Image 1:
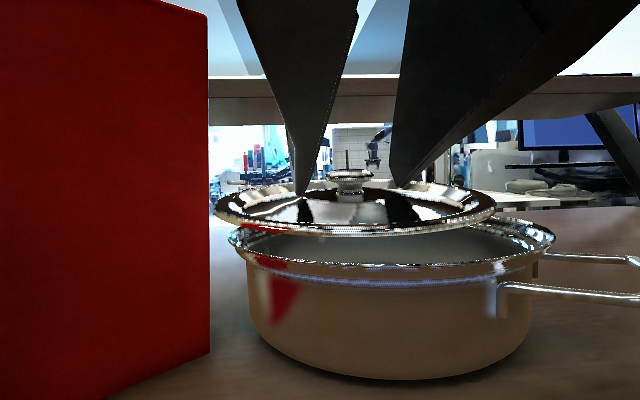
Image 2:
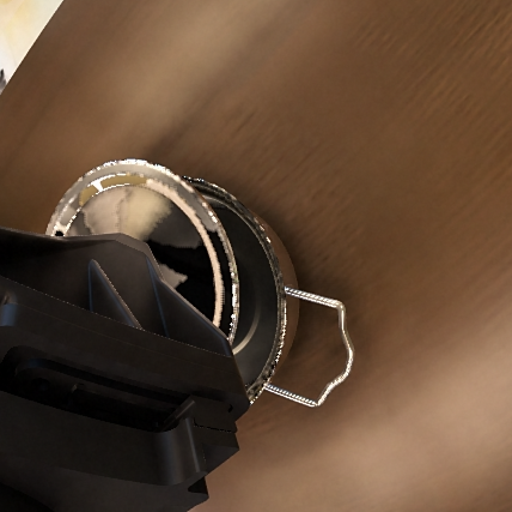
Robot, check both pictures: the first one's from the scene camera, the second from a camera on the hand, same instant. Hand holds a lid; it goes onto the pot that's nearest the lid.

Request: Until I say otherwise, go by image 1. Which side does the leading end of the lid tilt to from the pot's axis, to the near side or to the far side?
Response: far side
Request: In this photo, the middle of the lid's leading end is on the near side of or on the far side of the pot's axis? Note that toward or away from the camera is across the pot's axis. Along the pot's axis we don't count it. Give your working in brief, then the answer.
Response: Image 1: leading end at [349, 204], pot at [378, 225]
Image 2: leading end at [125, 287], pot at [163, 306]
Let g be the gap along the axis, d the offset away from image 1's camera, and s the offset to the right in image 1
s ≈ -10.0 mm
In image 1 it looks 7.9 mm out along the axis: 0.99 g + 0.16 d + 0.01 s = 7.9
In image 2 it looks -9.1 mm across the axis (down is positive): -0.98 d - 0.22 s = -9.1
Solving: g = 6.2 mm, d = 11.5 mm
=> far side
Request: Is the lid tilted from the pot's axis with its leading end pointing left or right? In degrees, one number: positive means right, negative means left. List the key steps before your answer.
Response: Leading end at [349, 204]
10 mm back along its center line: [349, 178]
If it were straight, that would be at [349, 178]
The difference has a component of 0.5 px right
At about 2.69 px/mm, that's 0.5 / 2.69 = 0.2 mm
Its tail end leans asin(0.2 / 10) = 1° that way, so its leading end points left
=> -1
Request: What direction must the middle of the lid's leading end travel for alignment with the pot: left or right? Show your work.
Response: Leading end at [349, 204], pot at [378, 225]
Gap along the axis ≈ 6.2 mm
Pushed straight on, it lands at [350, 220]
Its miss has a component of 28.0 px left
Scale that way ≈ 2.8 px/mm
Offset = 28.0 / 2.8 = 10.0 mm
=> right
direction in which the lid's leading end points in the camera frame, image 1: [0.02, 0.98, 0.18]
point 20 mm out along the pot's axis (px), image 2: [126, 310]
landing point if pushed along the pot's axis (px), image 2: [136, 286]
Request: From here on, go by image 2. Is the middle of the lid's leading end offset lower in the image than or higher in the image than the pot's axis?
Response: higher
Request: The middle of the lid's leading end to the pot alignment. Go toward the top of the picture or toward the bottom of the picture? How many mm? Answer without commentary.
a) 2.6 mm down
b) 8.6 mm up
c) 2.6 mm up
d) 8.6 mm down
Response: d
